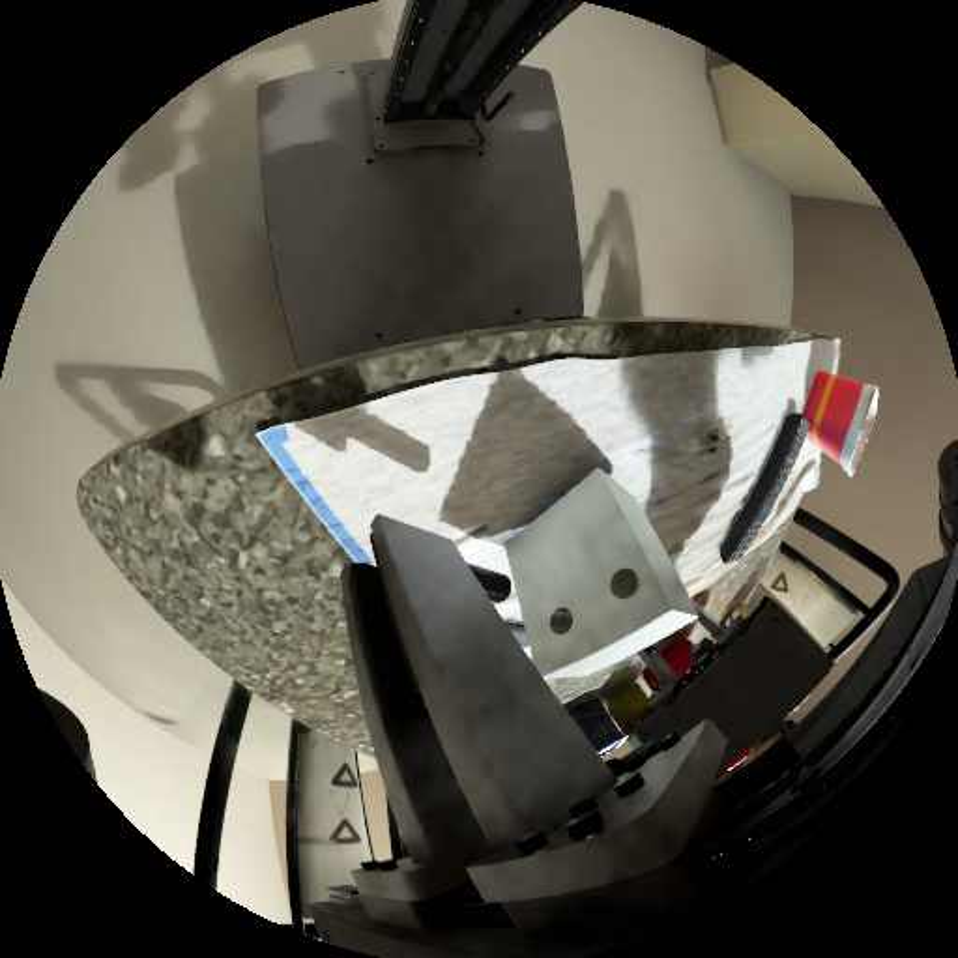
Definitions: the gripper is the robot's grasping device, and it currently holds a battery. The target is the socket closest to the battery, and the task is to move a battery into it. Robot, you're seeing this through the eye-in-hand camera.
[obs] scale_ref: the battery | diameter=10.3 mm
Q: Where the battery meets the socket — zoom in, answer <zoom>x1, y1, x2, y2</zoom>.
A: <zoom>440, 540, 630, 730</zoom>
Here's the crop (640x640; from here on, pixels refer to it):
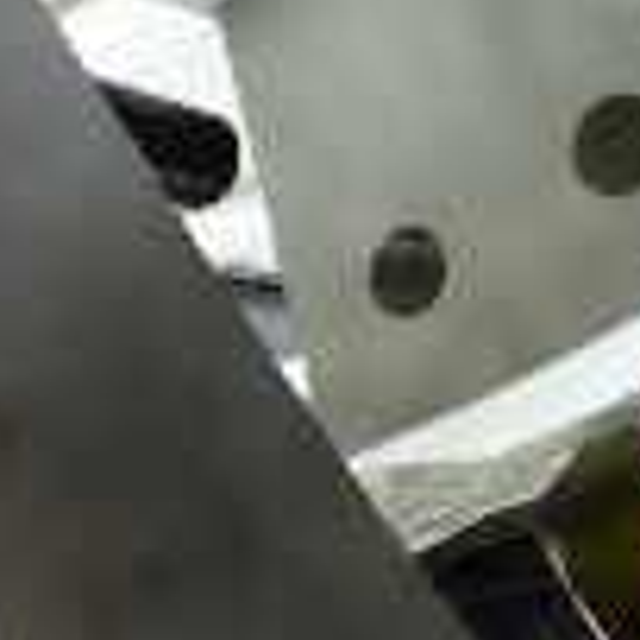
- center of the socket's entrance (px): (406, 272)
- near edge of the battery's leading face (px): (244, 170)
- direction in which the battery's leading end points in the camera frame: [0.75, 0.40, 0.53]
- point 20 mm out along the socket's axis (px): (296, 254)
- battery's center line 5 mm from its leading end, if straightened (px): (175, 154)
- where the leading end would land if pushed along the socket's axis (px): (391, 207)
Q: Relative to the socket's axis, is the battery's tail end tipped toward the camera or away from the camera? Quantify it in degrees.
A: 0°
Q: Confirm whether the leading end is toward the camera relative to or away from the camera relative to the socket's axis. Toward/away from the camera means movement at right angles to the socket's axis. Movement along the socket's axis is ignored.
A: away
